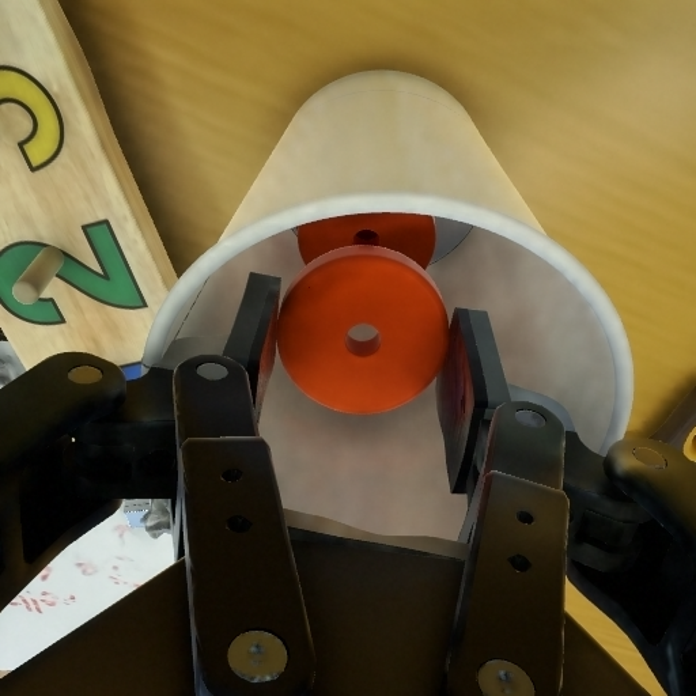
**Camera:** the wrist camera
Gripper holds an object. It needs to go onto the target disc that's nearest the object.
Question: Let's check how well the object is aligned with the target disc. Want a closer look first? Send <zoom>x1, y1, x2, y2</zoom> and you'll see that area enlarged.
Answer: <zoom>130, 50, 520, 440</zoom>
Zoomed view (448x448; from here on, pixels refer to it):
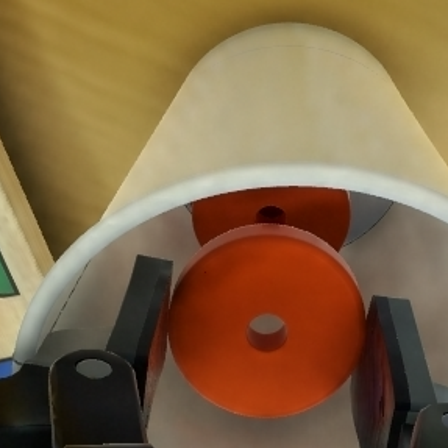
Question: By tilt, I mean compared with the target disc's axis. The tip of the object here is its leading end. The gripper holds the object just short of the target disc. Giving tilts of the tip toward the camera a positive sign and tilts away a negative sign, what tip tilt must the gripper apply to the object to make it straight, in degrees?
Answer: +12°
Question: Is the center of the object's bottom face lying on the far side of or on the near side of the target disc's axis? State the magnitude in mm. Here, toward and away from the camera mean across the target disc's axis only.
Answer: 2.0 mm to the near side
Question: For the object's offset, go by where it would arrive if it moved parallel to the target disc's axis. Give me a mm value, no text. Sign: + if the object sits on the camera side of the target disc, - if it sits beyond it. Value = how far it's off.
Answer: 2.0
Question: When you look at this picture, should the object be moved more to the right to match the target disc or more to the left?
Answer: right
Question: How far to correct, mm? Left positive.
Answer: -0.8 mm
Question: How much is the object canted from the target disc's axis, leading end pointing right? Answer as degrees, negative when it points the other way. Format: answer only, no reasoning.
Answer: -1
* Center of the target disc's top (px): (271, 221)
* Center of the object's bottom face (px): (266, 313)
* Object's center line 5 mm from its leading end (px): (266, 323)
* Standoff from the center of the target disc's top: 40.2 mm
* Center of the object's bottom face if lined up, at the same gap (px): (270, 321)
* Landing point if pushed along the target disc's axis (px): (267, 214)
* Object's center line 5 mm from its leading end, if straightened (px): (265, 328)
